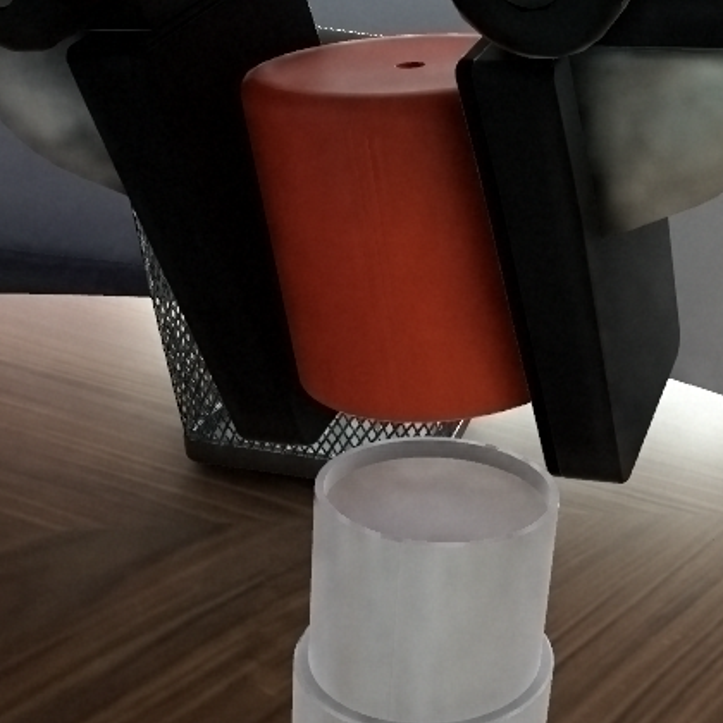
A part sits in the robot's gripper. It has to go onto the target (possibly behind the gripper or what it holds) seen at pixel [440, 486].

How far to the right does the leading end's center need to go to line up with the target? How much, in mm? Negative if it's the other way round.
-0.1

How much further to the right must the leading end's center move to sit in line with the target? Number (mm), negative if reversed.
-0.1

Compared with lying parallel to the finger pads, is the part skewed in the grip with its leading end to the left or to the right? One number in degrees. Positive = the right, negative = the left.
-1

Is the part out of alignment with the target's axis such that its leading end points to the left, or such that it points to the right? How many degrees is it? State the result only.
11° right

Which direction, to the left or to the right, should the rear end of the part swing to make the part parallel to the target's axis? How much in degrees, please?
11° right

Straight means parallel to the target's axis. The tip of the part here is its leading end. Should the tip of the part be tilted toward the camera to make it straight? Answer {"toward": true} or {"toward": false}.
{"toward": true}

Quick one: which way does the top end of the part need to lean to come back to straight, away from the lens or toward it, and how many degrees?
Away from the lens, 5°

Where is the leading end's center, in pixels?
[451, 353]

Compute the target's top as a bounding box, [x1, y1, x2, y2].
[313, 436, 557, 546]

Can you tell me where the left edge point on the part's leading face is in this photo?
[300, 366]

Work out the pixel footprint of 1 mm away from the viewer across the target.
4.7

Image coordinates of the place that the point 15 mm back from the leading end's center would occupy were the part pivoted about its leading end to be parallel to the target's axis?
[463, 191]

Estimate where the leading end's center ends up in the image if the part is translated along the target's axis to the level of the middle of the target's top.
[441, 487]

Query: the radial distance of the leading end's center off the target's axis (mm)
0.4
